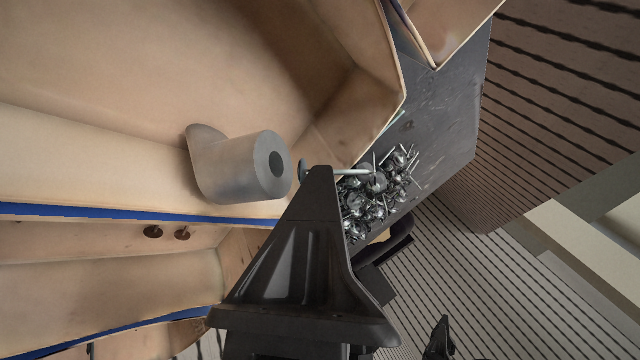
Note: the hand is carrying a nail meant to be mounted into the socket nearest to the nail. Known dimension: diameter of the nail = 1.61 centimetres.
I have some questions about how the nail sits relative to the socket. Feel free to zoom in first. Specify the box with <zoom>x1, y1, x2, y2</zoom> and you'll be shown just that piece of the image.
<zoom>220, 60, 430, 270</zoom>
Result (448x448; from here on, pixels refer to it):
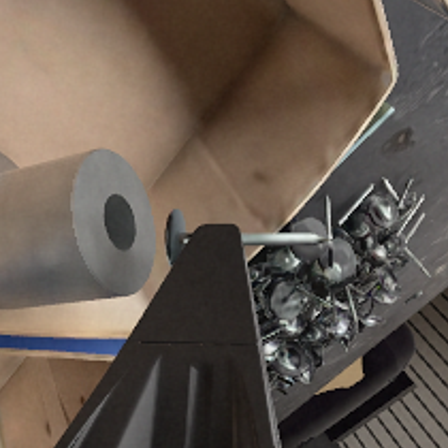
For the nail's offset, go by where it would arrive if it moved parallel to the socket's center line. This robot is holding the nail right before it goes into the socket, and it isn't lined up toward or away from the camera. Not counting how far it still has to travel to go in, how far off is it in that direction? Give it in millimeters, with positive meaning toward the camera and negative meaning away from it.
+8.9 mm
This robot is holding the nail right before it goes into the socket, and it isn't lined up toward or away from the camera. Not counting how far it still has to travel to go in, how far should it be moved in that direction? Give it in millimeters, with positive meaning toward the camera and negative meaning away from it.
-8.9 mm
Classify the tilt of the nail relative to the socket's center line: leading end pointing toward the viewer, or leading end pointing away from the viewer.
Toward
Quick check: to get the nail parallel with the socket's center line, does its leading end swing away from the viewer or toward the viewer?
Away
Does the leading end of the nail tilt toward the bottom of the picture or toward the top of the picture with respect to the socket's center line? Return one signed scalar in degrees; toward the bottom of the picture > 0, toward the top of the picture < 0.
-9.1
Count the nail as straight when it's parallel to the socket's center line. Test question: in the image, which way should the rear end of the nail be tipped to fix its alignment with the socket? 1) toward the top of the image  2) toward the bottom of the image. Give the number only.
1
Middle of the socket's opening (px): x=120, y=222
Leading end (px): x=171, y=239
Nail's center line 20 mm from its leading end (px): x=246, y=239
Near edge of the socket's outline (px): x=104, y=224
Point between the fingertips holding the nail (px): x=216, y=230
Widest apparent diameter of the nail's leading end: 60 px
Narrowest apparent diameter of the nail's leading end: 18 px
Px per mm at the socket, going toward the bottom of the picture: 3.4
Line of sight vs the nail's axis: 73.1°
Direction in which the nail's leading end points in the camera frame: [-0.98, -0.01, 0.20]
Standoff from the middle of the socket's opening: 1.94 cm
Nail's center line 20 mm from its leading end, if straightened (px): x=243, y=227
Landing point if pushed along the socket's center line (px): x=108, y=249
